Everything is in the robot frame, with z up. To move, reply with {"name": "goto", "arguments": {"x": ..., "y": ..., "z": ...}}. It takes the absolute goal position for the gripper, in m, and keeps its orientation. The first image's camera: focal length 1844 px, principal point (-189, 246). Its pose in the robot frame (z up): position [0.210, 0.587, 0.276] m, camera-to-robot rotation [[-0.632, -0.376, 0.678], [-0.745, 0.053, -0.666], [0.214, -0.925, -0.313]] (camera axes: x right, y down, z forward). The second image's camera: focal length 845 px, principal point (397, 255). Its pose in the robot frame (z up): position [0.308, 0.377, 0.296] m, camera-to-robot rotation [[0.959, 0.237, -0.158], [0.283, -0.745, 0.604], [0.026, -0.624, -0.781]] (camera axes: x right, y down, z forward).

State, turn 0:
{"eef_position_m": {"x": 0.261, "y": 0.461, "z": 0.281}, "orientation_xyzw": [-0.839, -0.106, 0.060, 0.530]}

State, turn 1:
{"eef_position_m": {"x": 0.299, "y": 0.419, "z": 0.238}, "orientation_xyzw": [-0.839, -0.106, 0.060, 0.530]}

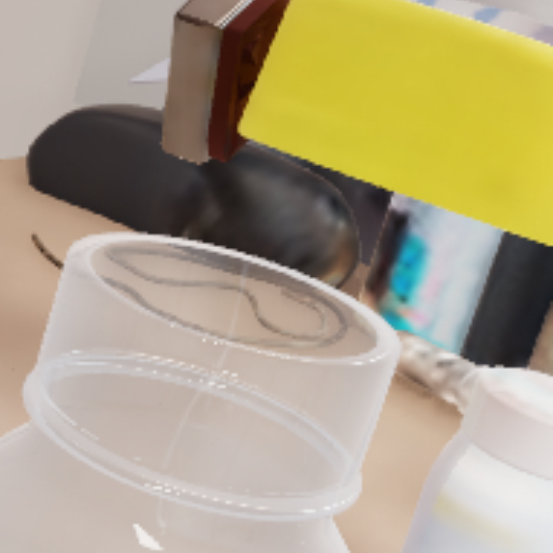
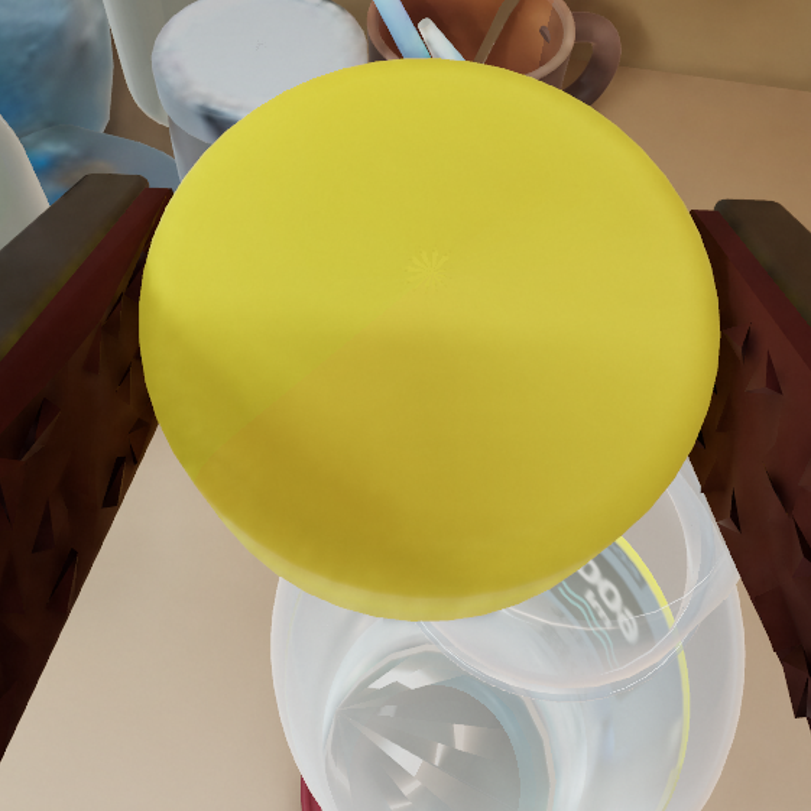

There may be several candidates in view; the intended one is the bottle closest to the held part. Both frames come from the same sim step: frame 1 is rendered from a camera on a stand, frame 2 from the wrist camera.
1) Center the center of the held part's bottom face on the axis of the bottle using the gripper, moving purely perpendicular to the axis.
{"name": "goto", "arguments": {"x": 0.314, "y": 0.424, "z": 0.238}}
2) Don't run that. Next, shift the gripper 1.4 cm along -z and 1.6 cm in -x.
{"name": "goto", "arguments": {"x": 0.283, "y": 0.419, "z": 0.224}}
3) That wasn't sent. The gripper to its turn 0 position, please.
{"name": "goto", "arguments": {"x": 0.261, "y": 0.461, "z": 0.281}}
